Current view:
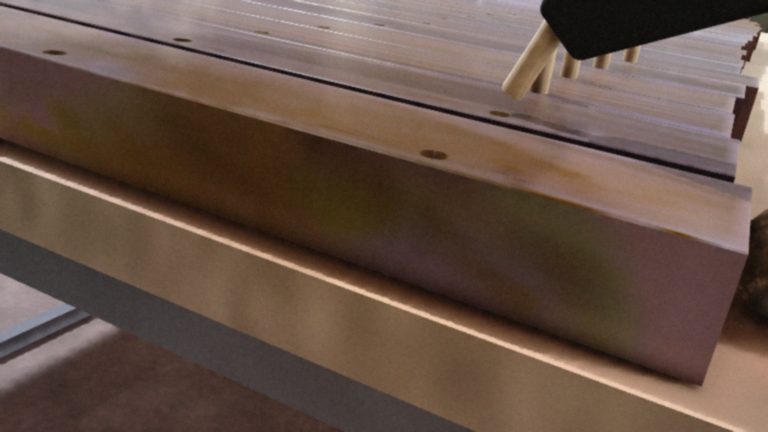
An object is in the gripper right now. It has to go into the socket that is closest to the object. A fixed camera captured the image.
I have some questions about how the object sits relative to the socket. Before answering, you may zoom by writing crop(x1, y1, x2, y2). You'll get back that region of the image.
crop(470, 0, 610, 140)
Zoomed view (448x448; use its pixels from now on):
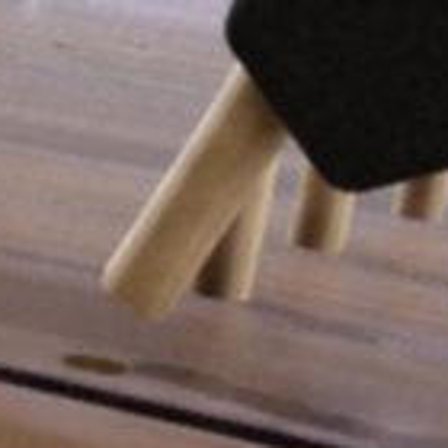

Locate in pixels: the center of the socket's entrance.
[97, 365]

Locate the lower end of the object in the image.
[130, 301]

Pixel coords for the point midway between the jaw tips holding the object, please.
[290, 110]

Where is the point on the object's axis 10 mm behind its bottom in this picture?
[207, 186]

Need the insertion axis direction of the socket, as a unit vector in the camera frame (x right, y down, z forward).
[-0.13, 0.92, 0.36]

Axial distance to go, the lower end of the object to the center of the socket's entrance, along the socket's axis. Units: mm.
4 mm

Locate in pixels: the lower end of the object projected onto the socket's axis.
[108, 309]

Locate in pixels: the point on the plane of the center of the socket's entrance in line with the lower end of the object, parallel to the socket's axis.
[119, 356]

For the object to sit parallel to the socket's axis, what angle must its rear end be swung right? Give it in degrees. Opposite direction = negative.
-22

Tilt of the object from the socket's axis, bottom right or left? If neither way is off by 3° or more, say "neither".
Left

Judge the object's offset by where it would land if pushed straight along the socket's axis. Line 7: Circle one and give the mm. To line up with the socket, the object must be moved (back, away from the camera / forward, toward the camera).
Forward, toward the camera, 5 mm

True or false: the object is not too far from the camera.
False

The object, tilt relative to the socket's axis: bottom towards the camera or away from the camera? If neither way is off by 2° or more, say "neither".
Away

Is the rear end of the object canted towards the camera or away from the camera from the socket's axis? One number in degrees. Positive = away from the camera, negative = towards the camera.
-10
